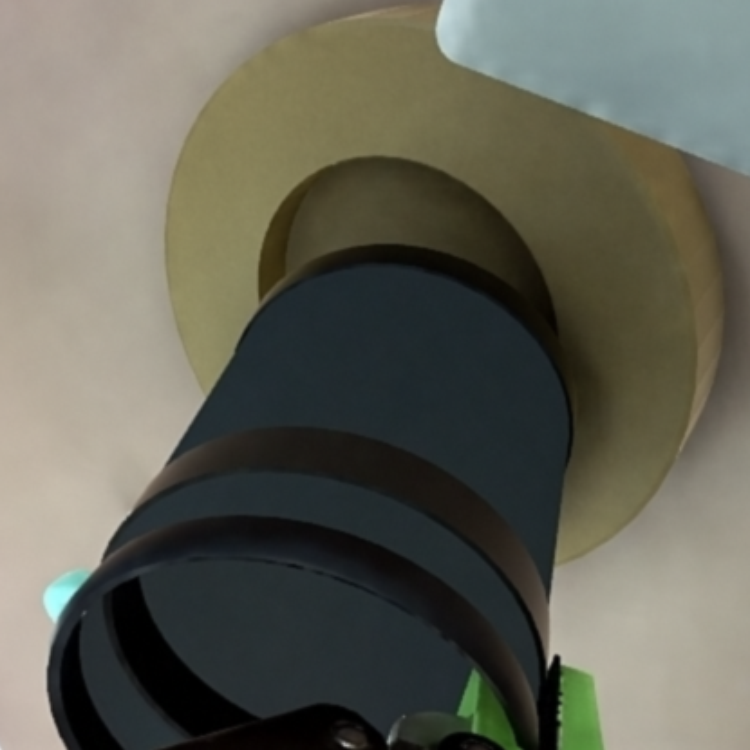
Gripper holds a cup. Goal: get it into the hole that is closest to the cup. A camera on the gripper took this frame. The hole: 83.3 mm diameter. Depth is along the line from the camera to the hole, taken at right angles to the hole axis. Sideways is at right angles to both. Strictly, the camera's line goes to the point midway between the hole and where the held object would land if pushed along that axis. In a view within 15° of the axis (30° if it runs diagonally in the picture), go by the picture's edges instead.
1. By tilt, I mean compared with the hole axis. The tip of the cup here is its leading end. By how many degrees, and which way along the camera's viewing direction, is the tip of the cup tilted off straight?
7.6° away from the camera

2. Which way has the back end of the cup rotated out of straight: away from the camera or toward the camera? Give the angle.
Toward the camera, 7.6°

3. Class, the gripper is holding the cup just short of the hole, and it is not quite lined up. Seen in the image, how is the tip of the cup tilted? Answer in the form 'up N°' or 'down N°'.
up 16.0°

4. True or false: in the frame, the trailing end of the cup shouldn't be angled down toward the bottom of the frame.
True
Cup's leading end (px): (405, 395)
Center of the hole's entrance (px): (398, 322)
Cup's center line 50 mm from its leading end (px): (354, 538)
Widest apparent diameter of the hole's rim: 341 px
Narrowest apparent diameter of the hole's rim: 273 px
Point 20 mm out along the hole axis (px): (356, 354)
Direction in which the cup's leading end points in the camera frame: [0.18, -0.47, 0.86]
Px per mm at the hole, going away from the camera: 3.3
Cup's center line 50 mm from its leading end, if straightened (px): (285, 503)
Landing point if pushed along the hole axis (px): (429, 373)
